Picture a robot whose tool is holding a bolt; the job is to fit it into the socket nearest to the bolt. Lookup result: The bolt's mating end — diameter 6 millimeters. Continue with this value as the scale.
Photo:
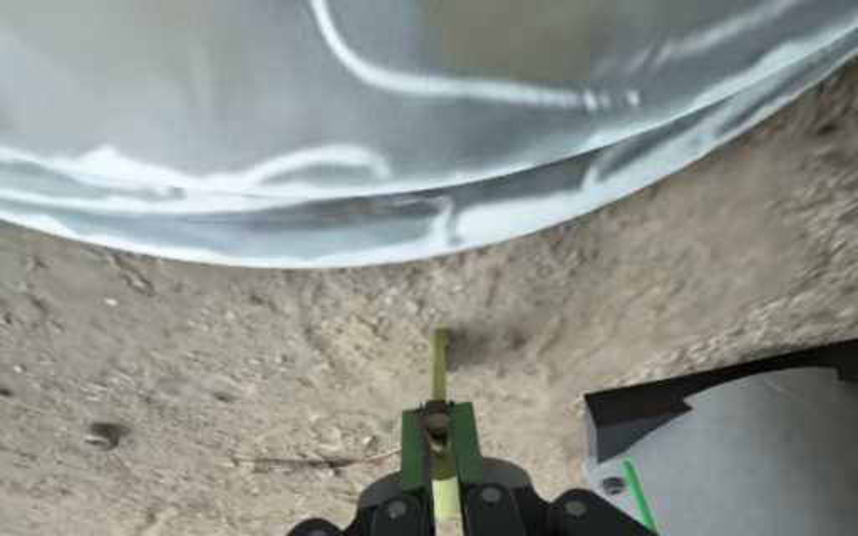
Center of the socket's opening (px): [439, 447]
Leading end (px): [439, 443]
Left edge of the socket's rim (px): [427, 447]
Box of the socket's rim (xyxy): [427, 436, 450, 458]
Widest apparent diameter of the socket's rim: 23 px
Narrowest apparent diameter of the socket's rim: 22 px
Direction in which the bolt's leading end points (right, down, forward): [0.05, 0.67, 0.74]
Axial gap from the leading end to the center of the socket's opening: 2.2 mm
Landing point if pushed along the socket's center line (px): [439, 446]
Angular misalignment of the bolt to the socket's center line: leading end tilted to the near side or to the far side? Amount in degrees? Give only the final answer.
5° to the far side
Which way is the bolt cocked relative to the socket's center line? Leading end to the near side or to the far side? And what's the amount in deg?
5° to the far side
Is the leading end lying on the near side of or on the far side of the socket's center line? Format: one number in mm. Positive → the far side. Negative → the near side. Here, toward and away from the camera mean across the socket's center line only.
0.4
